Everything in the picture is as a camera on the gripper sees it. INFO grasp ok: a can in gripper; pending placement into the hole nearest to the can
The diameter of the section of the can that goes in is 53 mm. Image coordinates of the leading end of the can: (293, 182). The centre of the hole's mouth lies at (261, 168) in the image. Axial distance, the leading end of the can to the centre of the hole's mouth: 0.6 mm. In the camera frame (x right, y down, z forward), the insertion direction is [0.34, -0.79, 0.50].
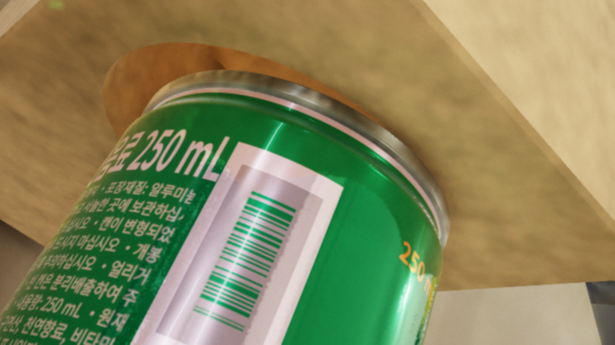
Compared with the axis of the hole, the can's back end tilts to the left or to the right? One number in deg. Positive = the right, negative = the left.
-0.7
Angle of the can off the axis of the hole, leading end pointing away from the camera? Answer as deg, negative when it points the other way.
+1.2
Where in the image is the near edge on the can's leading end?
(337, 95)
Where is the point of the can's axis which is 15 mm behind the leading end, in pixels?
(256, 263)
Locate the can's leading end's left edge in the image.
(147, 114)
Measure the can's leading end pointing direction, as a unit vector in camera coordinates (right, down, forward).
[0.35, -0.78, 0.52]
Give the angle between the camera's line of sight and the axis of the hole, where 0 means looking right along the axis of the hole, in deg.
61.6
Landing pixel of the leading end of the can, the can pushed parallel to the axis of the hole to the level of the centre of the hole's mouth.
(294, 179)
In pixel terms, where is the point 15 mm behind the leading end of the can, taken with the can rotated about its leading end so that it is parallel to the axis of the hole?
(257, 264)
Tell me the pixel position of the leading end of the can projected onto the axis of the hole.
(260, 170)
